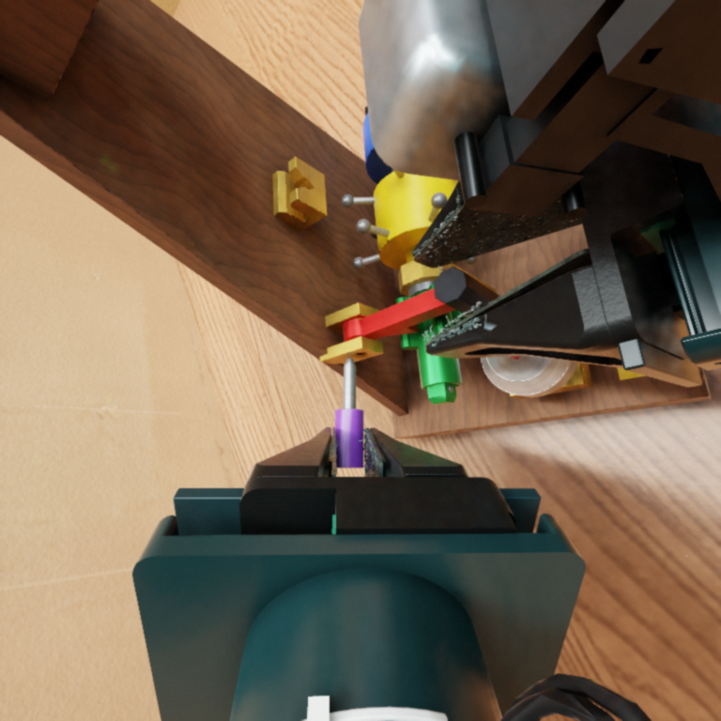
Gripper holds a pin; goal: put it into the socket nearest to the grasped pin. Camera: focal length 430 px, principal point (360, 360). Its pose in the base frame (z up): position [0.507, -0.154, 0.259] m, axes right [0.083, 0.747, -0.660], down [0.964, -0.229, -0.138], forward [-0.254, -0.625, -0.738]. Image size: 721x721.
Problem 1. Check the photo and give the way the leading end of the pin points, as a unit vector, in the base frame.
[-1.00, 0.07, -0.05]
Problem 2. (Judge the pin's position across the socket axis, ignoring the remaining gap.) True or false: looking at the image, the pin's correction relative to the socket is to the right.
True
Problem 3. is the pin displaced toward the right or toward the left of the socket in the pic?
toward the left
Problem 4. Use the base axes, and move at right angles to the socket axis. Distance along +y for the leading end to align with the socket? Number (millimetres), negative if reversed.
4.0
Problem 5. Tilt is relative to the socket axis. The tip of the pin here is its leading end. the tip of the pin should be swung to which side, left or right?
left
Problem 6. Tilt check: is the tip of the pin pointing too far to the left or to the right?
right
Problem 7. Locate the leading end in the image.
(350, 358)
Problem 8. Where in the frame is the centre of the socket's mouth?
(360, 354)
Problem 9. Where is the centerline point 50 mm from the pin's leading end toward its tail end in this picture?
(348, 465)
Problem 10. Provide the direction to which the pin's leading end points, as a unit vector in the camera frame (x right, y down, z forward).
[0.00, -0.97, 0.24]
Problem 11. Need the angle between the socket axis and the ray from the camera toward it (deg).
75°
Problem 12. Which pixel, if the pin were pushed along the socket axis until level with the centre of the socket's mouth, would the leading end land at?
(349, 355)
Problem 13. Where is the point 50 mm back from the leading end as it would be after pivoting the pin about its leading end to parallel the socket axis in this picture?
(358, 465)
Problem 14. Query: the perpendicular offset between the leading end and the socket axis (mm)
5.2 mm
